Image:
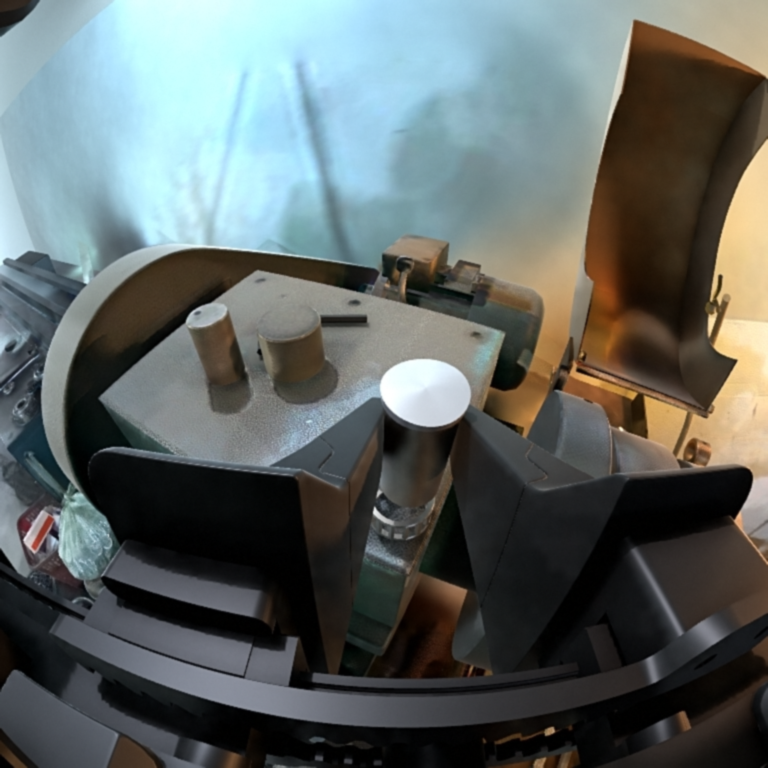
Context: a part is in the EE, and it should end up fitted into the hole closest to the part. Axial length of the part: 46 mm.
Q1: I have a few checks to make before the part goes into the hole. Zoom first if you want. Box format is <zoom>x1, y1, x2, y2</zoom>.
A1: <zoom>260, 340, 480, 560</zoom>
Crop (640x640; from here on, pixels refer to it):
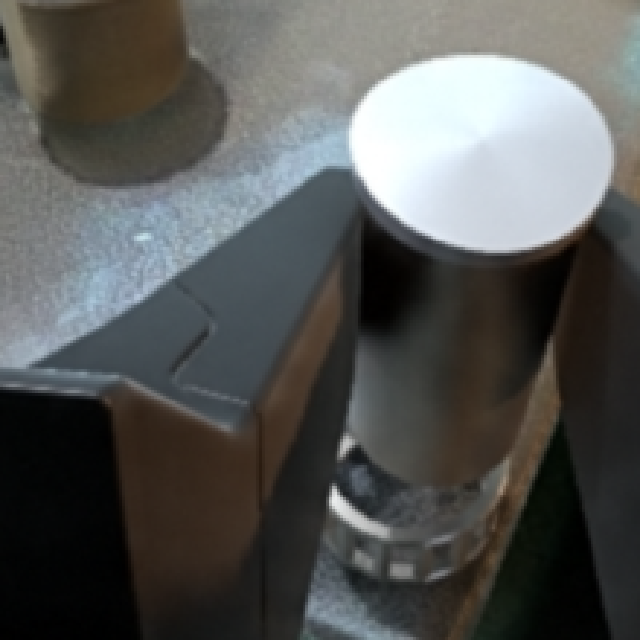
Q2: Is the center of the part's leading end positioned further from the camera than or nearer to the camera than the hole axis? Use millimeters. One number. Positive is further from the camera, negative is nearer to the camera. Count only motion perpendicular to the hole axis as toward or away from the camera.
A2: 0.0
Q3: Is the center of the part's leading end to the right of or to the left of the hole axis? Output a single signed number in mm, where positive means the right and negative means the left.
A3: 2.5
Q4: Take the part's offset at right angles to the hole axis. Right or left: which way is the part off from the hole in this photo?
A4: It's off to the right.
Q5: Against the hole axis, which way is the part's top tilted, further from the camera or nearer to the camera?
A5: Nearer
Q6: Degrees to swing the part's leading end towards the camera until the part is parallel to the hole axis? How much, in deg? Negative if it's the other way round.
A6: 2.1
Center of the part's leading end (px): [435, 411]
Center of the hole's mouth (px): [409, 453]
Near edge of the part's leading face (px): [427, 489]
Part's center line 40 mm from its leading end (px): [475, 186]
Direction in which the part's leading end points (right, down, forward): [-0.03, 0.68, 0.73]
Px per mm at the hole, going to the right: 8.2
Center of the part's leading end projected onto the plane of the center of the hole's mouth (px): [429, 456]
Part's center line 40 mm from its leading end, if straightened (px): [465, 172]
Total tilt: 2.5°
